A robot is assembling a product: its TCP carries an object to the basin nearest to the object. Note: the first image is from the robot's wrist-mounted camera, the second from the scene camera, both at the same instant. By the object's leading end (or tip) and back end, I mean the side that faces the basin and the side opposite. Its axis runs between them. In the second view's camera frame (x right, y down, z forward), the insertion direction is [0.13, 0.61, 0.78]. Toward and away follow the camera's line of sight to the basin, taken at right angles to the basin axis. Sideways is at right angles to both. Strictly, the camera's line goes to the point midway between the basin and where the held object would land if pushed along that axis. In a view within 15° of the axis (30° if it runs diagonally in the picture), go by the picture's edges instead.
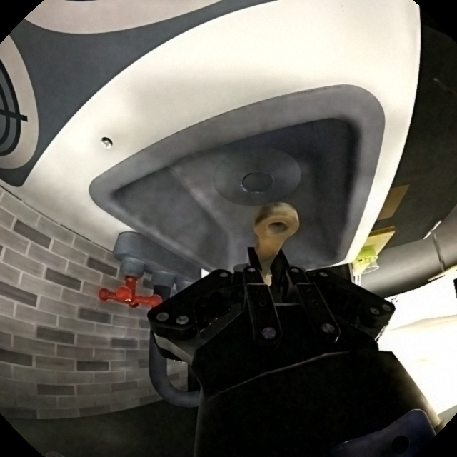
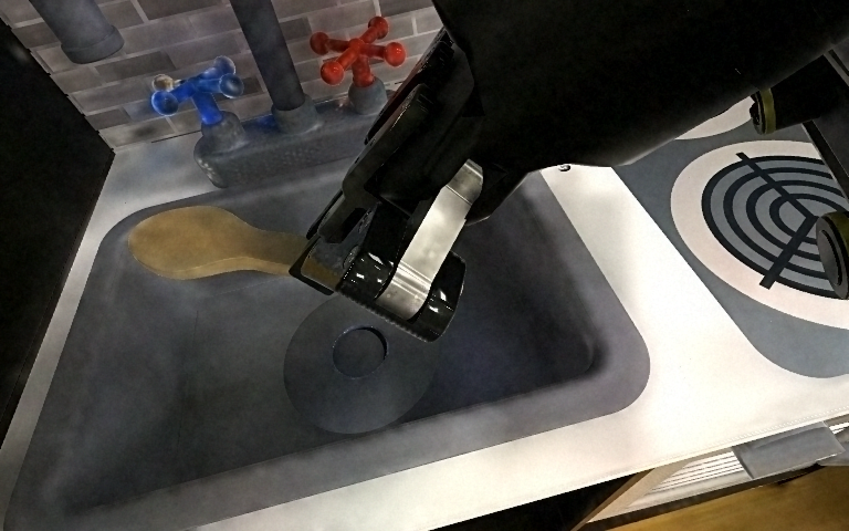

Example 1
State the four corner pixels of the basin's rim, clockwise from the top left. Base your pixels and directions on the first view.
(101, 196), (362, 111), (335, 262), (229, 278)
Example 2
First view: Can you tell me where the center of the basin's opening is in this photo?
(260, 241)
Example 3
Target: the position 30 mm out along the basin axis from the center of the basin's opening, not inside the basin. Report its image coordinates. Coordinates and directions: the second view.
(299, 242)
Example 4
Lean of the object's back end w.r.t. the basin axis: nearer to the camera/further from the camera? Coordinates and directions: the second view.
nearer
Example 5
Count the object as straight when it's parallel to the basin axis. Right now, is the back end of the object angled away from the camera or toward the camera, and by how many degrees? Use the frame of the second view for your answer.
Toward the camera, 4 degrees
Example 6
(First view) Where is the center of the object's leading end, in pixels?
(262, 260)
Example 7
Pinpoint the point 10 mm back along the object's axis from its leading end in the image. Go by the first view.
(263, 270)
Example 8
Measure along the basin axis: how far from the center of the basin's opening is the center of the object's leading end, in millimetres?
15 mm
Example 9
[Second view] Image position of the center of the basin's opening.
(321, 282)
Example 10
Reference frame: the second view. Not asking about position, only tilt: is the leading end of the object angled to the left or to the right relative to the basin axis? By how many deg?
6 degrees left
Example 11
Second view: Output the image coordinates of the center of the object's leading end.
(289, 266)
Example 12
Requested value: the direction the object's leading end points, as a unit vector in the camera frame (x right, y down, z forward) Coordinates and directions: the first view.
[0.02, -0.81, 0.58]
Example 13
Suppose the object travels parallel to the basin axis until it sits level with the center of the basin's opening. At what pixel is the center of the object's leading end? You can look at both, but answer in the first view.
(261, 246)
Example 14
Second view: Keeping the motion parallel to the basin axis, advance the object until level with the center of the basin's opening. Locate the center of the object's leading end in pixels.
(301, 284)
